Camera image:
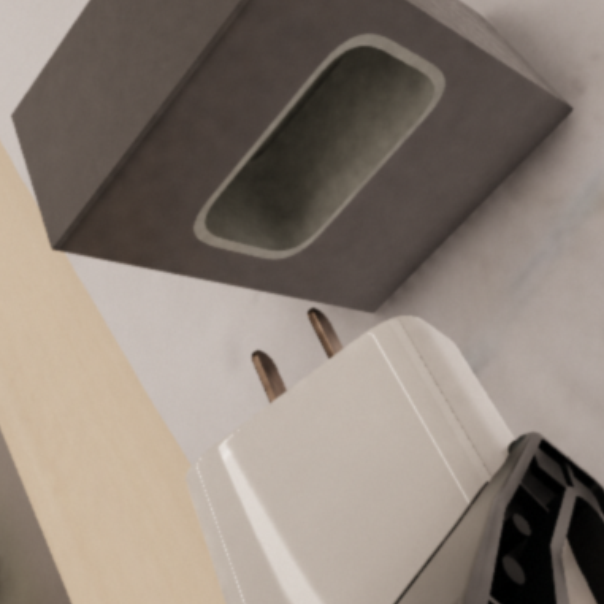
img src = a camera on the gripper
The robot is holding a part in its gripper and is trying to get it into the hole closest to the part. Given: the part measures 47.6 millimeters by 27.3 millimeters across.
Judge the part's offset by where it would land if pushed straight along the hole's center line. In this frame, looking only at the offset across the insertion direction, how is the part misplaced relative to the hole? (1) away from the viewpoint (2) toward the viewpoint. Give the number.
1
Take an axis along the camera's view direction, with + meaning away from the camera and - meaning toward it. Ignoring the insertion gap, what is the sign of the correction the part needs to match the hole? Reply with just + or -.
-
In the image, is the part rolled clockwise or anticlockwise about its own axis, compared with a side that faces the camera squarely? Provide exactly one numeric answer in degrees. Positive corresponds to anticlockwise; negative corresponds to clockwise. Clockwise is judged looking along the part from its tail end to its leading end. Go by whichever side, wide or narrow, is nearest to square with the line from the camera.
+21
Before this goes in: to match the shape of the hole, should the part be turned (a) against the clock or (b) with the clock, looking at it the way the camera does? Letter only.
a
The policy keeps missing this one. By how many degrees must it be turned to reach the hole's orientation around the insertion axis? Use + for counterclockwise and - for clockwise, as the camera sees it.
15°
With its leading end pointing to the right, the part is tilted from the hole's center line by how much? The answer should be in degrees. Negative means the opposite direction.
+1
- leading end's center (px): (286, 331)
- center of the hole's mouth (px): (320, 157)
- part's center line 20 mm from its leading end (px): (331, 426)
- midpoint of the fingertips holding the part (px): (435, 572)
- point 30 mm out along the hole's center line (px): (393, 271)
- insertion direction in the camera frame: [-0.42, -0.66, 0.63]
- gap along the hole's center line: 26 mm
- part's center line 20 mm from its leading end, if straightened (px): (334, 426)
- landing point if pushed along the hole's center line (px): (236, 230)
